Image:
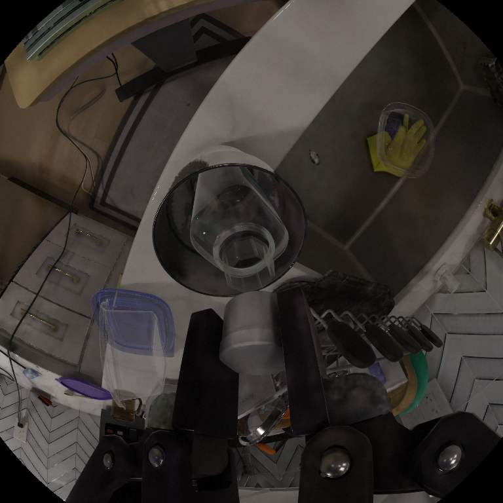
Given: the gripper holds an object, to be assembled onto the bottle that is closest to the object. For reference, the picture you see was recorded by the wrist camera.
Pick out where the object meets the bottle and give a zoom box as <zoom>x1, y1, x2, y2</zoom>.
<zoom>160, 190, 340, 370</zoom>
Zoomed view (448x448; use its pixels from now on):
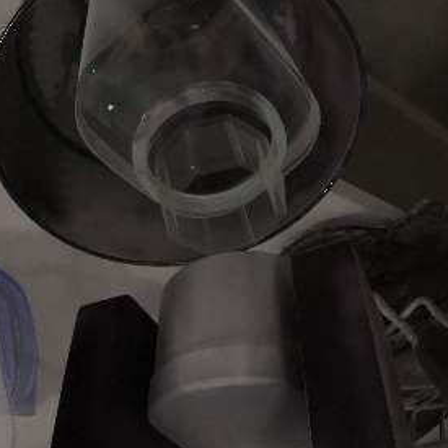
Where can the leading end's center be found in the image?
(243, 306)
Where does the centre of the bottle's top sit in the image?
(225, 210)
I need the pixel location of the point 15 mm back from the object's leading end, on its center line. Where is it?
(245, 401)
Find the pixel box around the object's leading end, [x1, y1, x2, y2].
[160, 249, 326, 350]
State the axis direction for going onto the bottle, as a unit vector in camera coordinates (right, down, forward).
[-0.18, -0.59, 0.79]
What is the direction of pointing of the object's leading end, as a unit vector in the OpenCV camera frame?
[0.00, -0.59, 0.81]
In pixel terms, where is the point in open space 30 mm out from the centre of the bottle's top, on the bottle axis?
(278, 408)
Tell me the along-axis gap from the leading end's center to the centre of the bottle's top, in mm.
9.0 mm
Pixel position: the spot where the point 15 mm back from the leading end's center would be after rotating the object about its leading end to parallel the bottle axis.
(267, 399)
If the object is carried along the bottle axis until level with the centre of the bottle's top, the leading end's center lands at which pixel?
(231, 259)
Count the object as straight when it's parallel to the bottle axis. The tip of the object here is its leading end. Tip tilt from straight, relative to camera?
3° away from the camera.
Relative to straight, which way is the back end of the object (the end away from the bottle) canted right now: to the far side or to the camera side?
Camera side
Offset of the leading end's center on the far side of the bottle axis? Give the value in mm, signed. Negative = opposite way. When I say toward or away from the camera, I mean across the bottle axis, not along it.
10.1
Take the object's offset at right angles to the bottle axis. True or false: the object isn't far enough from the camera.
False
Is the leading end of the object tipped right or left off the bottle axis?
right
